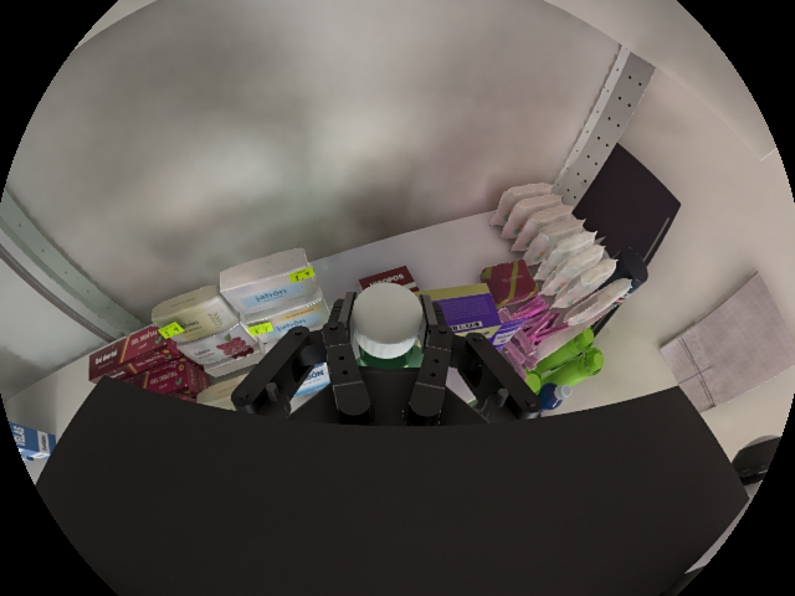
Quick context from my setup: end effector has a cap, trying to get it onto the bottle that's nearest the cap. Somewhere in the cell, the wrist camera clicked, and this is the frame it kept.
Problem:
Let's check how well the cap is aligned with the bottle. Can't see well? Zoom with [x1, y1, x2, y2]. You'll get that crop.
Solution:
[330, 280, 460, 410]
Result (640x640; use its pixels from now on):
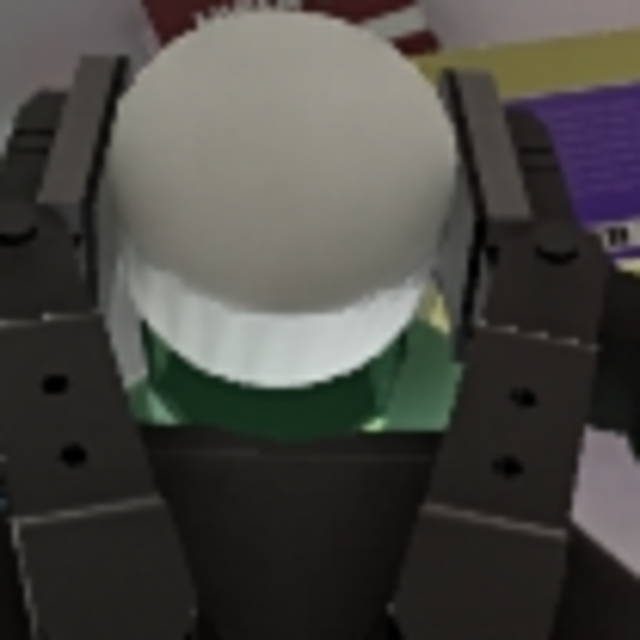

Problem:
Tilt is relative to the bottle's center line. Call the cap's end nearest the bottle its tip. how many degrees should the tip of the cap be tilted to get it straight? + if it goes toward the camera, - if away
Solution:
+4°

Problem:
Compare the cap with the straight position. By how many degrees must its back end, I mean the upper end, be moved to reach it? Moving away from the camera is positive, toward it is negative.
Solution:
+4°

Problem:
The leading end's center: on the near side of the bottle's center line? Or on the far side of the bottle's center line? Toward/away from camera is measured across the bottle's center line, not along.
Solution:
Far side

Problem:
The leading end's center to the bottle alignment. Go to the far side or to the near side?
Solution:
Near side
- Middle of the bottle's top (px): (274, 338)
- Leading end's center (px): (275, 244)
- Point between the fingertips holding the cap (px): (282, 140)
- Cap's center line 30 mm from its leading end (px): (286, 165)
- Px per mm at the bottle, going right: 7.2
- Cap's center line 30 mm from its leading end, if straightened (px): (285, 150)
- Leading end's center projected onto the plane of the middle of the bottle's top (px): (274, 255)
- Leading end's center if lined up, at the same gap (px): (275, 328)
